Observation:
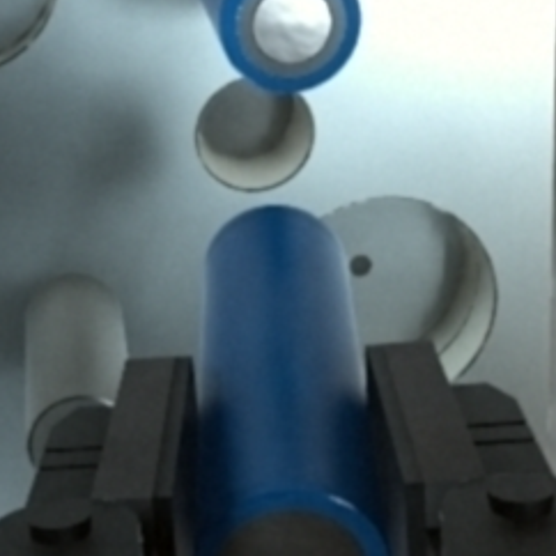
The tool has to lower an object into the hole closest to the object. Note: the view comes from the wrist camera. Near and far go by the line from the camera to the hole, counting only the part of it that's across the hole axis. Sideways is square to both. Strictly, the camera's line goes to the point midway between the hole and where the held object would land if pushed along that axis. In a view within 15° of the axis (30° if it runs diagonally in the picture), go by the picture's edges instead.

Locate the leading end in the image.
[274, 266]
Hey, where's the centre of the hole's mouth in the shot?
[255, 134]
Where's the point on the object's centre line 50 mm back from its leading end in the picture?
[286, 488]
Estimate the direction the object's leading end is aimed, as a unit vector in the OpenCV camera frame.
[0.02, -0.44, 0.90]
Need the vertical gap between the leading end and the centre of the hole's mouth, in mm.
54.7 mm
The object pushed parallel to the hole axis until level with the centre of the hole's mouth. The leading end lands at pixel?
[222, 136]
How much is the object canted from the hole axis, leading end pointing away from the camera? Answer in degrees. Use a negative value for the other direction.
-1
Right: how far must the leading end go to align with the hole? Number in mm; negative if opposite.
4.9
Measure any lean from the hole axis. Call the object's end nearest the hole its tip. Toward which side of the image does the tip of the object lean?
Right
